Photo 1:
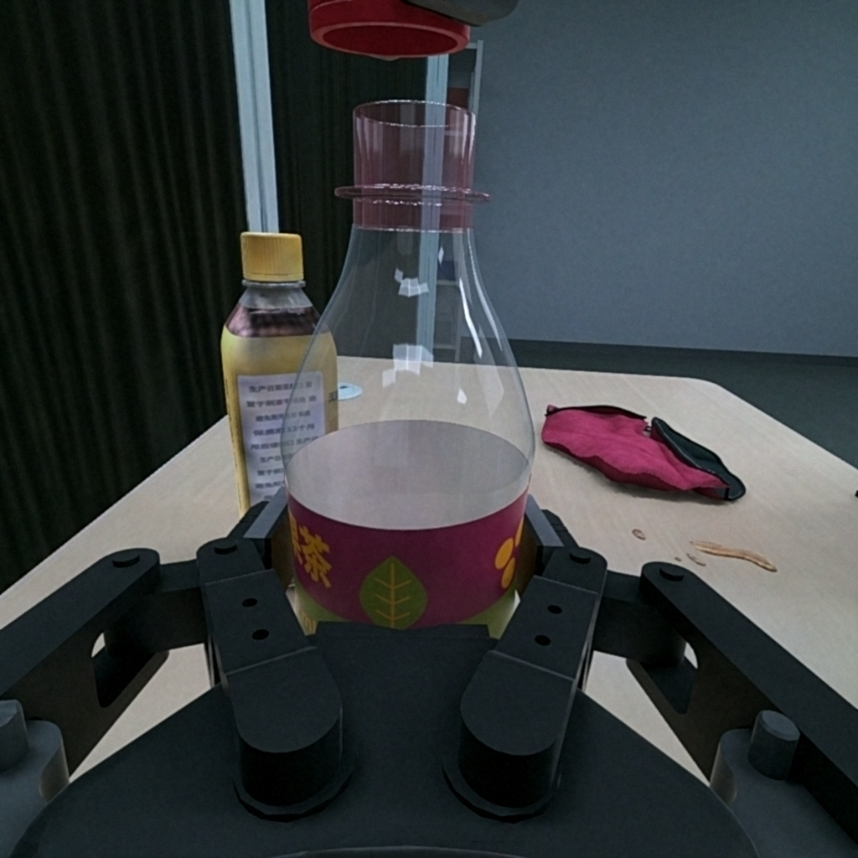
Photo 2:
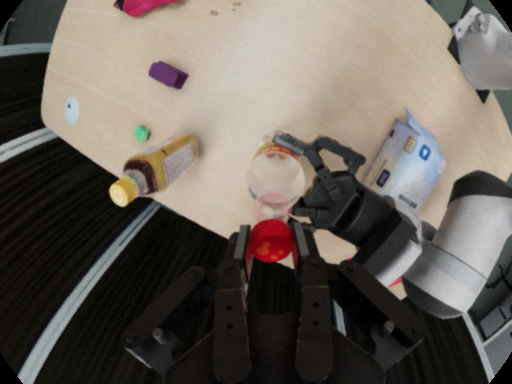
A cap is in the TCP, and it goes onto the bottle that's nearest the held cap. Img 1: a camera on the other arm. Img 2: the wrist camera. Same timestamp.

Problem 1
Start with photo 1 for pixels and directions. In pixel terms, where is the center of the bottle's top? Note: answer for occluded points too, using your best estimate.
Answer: (415, 114)
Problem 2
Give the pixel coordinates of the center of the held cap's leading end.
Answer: (390, 42)
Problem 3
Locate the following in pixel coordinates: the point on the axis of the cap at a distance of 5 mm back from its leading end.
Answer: (390, 7)
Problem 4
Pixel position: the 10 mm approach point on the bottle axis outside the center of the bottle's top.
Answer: (417, 53)
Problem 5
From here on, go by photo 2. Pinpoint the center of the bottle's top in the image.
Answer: (271, 219)
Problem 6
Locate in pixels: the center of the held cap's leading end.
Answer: (270, 234)
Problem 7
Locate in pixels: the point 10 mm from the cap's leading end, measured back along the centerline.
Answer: (271, 243)
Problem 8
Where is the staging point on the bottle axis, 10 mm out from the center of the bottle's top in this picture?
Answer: (270, 227)
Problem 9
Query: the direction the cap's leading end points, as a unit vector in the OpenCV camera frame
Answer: [0.02, -0.51, 0.86]
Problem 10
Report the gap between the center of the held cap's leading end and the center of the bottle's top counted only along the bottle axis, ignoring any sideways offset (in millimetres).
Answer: 10.8
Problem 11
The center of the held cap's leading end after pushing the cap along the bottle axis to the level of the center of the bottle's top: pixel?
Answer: (271, 225)
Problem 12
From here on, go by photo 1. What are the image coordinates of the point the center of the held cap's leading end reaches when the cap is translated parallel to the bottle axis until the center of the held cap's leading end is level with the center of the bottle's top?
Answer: (389, 109)
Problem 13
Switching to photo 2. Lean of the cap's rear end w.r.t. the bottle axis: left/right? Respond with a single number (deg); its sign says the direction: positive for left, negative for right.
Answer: -5
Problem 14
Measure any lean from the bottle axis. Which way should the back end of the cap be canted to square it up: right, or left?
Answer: It should be canted left.
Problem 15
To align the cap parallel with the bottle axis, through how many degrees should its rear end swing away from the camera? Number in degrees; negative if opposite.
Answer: -4
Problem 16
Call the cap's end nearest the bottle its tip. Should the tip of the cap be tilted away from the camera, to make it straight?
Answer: Yes
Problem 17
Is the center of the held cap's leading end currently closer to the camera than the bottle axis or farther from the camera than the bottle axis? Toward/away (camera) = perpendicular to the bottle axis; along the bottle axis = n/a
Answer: Farther
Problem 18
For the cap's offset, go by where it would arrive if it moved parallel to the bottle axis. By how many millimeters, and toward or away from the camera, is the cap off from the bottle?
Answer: 5.6 mm away from the camera.
